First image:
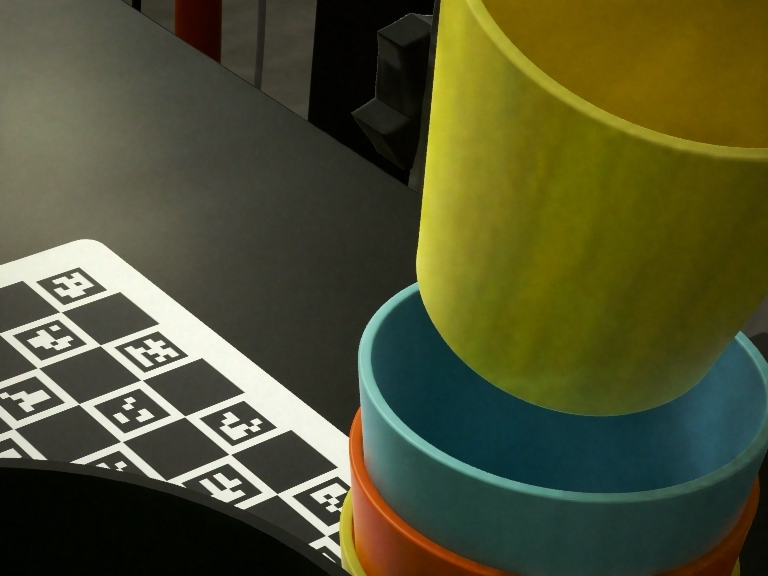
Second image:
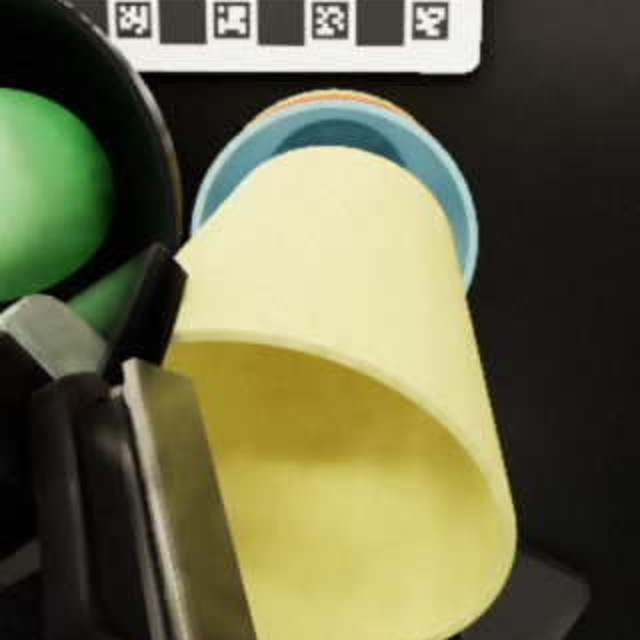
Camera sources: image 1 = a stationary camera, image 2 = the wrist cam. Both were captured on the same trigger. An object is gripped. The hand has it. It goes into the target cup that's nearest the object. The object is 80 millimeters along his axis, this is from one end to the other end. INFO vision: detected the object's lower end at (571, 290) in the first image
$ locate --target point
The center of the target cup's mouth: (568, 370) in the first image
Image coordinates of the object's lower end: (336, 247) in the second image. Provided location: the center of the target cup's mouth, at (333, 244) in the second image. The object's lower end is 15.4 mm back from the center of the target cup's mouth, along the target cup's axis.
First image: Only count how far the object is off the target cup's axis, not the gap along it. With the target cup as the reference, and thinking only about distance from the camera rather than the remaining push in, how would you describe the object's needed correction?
Closer to the camera

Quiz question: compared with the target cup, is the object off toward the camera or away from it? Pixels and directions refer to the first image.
Away from it

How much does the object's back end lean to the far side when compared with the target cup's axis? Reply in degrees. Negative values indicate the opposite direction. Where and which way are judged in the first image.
-18

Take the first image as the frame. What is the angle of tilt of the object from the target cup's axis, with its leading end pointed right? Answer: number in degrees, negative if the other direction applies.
-8

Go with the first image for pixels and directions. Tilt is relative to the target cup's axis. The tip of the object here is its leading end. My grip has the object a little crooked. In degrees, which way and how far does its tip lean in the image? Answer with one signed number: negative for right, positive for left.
8°
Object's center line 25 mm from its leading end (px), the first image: (606, 201)
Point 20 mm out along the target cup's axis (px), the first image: (582, 278)
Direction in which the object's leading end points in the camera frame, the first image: [-0.17, 0.61, 0.77]
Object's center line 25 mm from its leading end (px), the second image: (320, 308)
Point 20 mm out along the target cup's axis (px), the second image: (332, 264)
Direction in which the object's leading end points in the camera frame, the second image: [0.16, -0.49, 0.86]
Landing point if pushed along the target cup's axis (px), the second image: (337, 232)
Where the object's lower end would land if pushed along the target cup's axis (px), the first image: (560, 360)

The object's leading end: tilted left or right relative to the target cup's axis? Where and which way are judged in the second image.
Right

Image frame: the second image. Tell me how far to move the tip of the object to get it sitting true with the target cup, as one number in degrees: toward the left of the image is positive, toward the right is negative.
8°

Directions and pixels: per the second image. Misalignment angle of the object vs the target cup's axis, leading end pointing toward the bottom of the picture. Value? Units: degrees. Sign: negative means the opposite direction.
-18

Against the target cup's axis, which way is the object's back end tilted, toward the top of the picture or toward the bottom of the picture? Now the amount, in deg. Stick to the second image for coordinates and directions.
Down, 18°

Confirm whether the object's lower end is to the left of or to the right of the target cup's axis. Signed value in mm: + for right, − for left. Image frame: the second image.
1.0

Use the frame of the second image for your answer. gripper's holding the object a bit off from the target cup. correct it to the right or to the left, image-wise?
to the left
